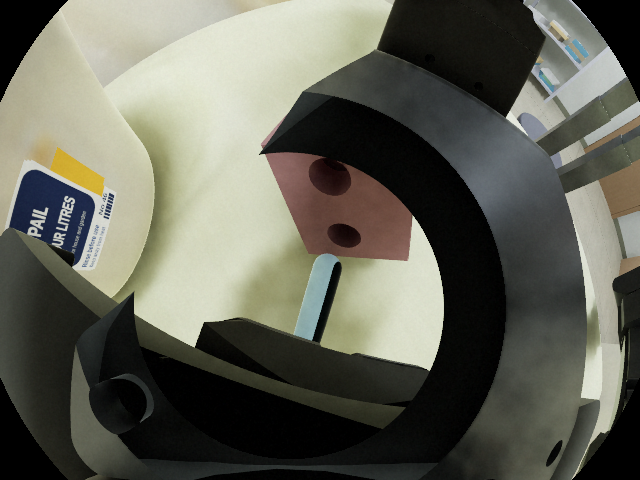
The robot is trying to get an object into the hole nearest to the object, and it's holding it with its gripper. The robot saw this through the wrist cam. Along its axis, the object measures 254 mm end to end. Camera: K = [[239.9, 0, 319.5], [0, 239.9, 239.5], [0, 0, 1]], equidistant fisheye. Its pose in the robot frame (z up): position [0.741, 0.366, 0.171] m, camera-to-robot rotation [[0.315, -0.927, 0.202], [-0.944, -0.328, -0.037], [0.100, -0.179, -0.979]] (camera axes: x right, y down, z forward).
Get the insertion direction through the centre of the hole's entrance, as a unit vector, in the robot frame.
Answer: [0.92, 0.00, -0.40]
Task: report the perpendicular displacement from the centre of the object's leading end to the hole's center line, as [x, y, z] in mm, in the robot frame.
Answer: [3.1, -2.6, 7.2]
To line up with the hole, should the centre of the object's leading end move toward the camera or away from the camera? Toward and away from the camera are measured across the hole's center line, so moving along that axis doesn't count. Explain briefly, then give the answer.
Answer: Leading end at [331, 255], hole at [343, 236]
Gap along the axis ≈ 7.6 mm
Pushed straight in, it lands at [334, 243]
Its miss has a component of 9.1 px away from the camera
Scale that way ≈ 1.23 px/mm
Offset = 9.1 / 1.23 = 7.4 mm
=> Toward
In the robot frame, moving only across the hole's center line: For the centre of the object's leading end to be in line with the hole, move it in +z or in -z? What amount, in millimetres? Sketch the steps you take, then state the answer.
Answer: Move right ≈ 3.6 mm, along [0.06, -0.99, 0.13]
Move away from the camera ≈ -7.4 mm, along [-0.40, -0.14, -0.91]
z: 3.6 × 0.13 + -7.4 × -0.91 = 7.2 mm
=> +z, 7.2 mm
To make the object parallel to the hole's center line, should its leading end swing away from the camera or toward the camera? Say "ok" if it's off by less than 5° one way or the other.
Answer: Away
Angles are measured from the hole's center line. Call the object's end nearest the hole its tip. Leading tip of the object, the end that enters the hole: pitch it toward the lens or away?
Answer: Away
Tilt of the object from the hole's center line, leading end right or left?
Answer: Right
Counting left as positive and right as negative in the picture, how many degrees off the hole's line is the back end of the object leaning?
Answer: 2°
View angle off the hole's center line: 52°
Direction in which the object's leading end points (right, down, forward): [0.28, -0.84, 0.46]
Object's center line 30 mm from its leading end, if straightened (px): [314, 313]
